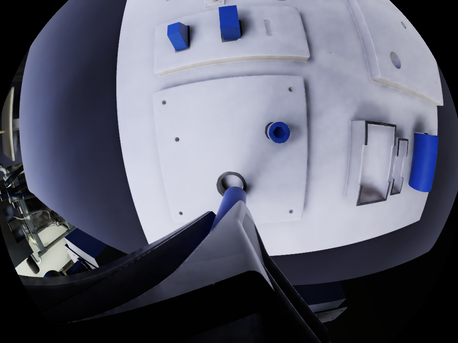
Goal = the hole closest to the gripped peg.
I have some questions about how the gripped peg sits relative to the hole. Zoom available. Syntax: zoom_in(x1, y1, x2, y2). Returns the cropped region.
zoom_in(190, 130, 290, 230)
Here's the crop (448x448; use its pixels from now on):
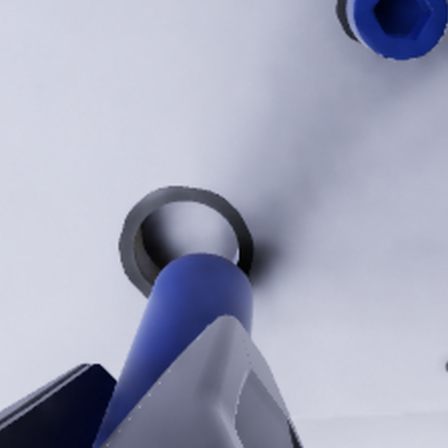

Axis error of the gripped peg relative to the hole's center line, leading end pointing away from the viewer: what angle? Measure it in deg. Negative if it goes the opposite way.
0

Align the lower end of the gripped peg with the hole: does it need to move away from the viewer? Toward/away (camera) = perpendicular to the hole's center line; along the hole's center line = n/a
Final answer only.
no

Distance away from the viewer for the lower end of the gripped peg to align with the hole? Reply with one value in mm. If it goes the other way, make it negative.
-4.4
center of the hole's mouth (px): (185, 251)
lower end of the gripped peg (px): (203, 298)
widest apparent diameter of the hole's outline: 106 px
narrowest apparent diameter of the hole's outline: 97 px
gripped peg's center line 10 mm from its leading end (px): (196, 327)
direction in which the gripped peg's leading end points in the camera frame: [0.13, -0.28, 0.95]
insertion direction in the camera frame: [0.12, -0.28, 0.95]

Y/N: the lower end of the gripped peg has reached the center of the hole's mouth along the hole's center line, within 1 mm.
no
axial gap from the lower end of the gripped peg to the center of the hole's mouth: 6.5 mm
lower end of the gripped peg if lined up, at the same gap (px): (181, 266)
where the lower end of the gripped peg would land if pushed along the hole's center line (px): (206, 281)
